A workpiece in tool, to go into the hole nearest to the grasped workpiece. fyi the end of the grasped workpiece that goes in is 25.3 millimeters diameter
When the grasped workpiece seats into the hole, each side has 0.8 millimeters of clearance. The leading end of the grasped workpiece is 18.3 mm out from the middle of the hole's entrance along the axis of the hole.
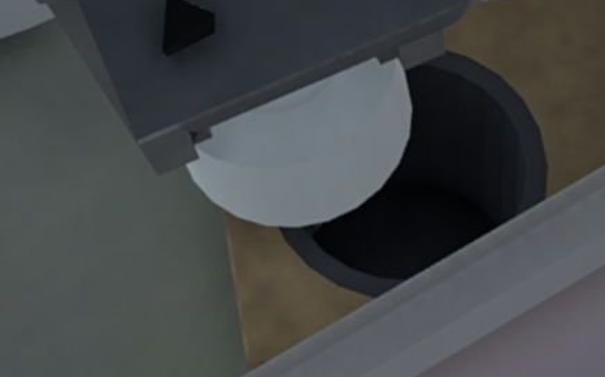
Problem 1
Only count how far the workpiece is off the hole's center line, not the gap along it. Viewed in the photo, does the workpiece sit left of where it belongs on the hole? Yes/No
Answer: Yes
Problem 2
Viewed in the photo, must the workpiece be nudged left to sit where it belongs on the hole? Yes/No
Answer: No
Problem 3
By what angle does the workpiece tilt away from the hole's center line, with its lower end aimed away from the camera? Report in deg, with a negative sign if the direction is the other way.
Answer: +0.3
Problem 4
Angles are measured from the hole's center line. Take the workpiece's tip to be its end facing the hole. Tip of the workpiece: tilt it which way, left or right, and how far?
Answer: 5.4° to the left
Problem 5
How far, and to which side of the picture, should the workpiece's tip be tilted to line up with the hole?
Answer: 5.4° to the left
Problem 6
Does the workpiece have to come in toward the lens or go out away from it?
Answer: out
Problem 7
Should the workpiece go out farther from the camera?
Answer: Yes
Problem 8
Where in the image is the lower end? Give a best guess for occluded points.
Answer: [294, 120]
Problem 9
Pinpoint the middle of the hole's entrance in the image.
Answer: [405, 169]
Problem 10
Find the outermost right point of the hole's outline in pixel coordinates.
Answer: [527, 161]
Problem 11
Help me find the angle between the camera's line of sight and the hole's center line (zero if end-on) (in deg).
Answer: 26.7 degrees
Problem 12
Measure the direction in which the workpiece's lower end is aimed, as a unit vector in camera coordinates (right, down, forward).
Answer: [0.17, 0.49, 0.86]
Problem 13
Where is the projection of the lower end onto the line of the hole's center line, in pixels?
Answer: [403, 91]
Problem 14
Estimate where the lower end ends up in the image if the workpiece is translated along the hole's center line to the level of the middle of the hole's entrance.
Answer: [302, 196]
